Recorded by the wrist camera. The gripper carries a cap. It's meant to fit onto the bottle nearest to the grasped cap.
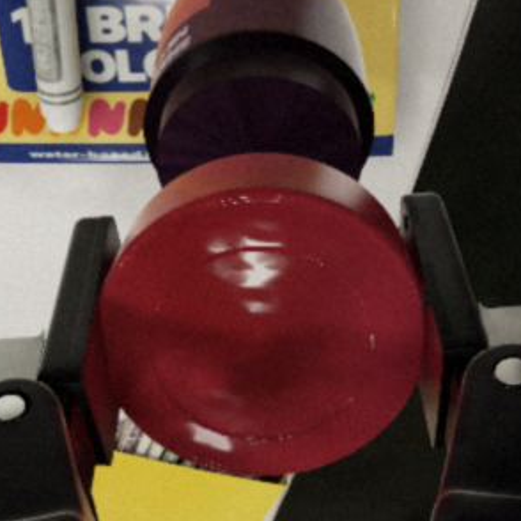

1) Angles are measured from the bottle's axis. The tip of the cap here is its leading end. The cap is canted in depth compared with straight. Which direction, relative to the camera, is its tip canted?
Away from the camera
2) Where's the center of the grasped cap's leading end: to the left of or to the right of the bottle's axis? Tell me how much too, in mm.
0.8 mm right
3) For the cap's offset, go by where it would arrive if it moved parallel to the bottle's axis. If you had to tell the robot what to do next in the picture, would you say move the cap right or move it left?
I'd say move it left.
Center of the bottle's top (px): [259, 165]
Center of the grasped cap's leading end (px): [263, 292]
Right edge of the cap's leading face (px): [410, 289]
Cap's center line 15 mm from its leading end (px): [261, 331]
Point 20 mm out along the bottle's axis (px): [259, 228]
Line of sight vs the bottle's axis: 36°
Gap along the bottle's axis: 36.6 mm
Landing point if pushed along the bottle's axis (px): [262, 166]
